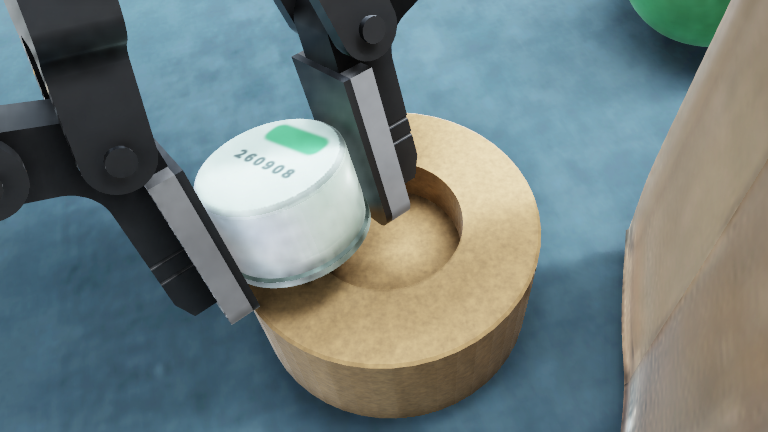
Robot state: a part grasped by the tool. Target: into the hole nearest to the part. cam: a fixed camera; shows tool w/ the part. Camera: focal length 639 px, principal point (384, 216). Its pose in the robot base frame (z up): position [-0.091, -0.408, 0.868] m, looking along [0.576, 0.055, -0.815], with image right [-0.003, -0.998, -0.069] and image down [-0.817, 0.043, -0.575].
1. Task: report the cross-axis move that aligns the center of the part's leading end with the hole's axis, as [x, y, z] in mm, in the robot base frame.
[6.9, -19.1, 0.0]
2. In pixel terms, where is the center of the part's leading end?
(298, 232)
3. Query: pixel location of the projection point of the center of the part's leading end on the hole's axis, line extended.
(383, 204)
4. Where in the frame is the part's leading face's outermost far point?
(294, 189)
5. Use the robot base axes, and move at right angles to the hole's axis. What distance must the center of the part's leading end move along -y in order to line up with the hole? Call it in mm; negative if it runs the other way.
19.1
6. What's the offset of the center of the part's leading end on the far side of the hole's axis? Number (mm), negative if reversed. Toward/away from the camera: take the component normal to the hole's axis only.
-2.7
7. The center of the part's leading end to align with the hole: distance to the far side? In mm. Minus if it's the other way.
2.7
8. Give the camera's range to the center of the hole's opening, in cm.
15.2 cm
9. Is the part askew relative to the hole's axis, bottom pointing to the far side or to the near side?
near side
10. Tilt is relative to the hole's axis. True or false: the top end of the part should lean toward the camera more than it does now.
True
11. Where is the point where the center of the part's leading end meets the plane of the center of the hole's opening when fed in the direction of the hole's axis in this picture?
(303, 249)
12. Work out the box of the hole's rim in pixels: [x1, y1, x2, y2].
[308, 161, 463, 289]
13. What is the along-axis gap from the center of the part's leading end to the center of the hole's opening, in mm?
6.9 mm
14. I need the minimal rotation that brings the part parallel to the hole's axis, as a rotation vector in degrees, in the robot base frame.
[9, -14, 0]
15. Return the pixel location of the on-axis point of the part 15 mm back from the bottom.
(275, 180)
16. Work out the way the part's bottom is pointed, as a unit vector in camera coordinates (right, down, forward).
[0.23, 0.74, 0.63]
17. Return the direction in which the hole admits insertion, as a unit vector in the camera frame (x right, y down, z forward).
[0.07, 0.57, 0.82]
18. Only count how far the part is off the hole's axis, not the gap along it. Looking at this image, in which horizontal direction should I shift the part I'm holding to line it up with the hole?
To the right.
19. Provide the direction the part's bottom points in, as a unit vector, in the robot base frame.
[-0.25, -0.16, -0.96]
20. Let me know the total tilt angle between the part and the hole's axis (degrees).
17°
